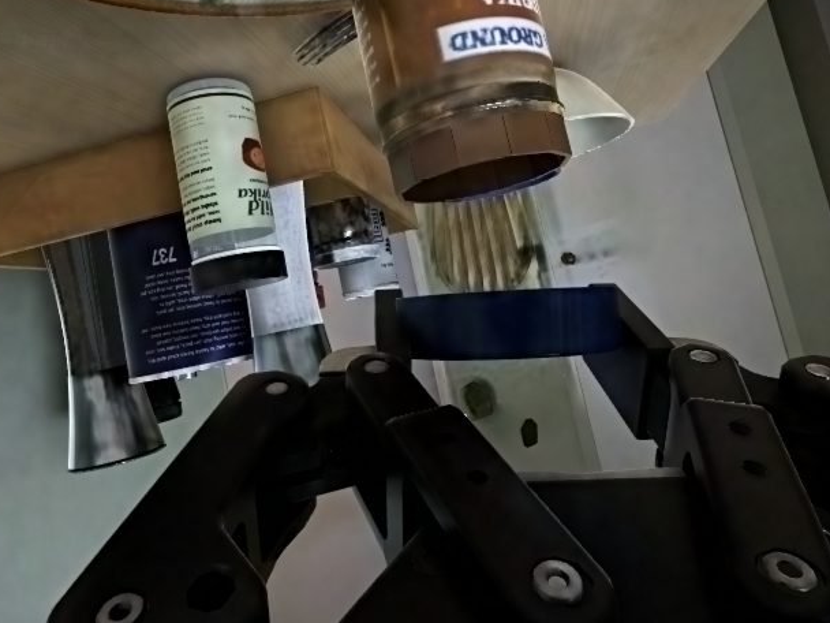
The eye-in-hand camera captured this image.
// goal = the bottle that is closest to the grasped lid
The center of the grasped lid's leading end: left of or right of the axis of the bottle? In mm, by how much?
Left, 1 mm

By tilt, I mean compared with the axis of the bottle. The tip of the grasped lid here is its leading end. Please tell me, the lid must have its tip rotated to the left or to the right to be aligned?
To the left.

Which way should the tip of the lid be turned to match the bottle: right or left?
Left

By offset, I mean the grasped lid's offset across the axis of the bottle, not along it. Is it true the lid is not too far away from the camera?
Yes

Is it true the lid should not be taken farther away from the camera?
No

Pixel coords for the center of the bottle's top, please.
(482, 181)

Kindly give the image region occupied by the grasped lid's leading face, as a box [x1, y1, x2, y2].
[395, 286, 618, 299]

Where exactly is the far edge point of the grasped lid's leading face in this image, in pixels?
(503, 295)

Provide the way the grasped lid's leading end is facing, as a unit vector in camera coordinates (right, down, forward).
[-0.05, -0.99, 0.13]

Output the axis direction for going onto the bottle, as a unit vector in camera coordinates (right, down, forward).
[-0.20, -0.97, 0.13]

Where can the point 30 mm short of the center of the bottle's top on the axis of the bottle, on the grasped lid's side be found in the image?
(509, 298)

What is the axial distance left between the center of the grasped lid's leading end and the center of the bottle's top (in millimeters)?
28 mm

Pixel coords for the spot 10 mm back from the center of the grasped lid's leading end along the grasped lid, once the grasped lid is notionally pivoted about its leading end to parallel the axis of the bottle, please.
(512, 335)

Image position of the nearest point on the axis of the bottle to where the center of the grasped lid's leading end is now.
(507, 292)

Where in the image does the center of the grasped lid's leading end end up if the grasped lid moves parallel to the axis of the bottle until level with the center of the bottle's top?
(476, 176)
